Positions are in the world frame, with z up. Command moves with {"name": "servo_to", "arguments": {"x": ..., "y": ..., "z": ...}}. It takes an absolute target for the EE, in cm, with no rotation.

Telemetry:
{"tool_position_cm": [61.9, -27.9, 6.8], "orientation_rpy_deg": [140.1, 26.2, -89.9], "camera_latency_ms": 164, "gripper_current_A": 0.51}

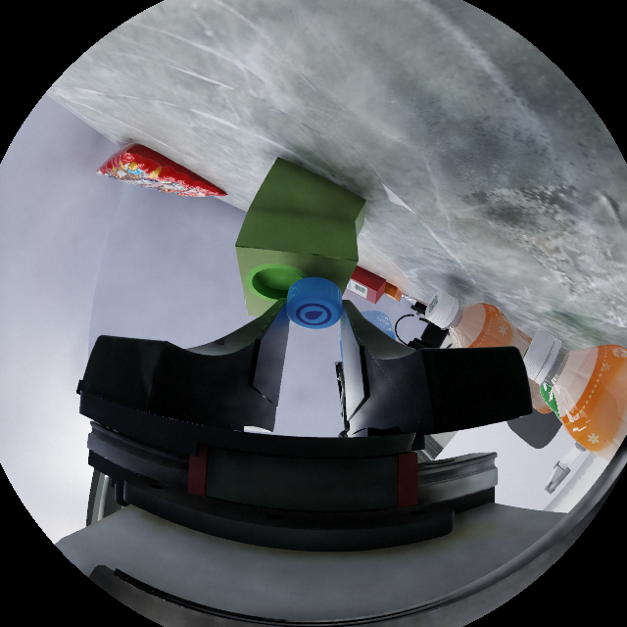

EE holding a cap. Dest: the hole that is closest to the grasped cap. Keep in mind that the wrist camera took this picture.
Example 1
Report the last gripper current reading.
0.51 A

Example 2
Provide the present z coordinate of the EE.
6.8 cm

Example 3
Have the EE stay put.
{"name": "servo_to", "arguments": {"x": 61.9, "y": -27.9, "z": 6.8}}
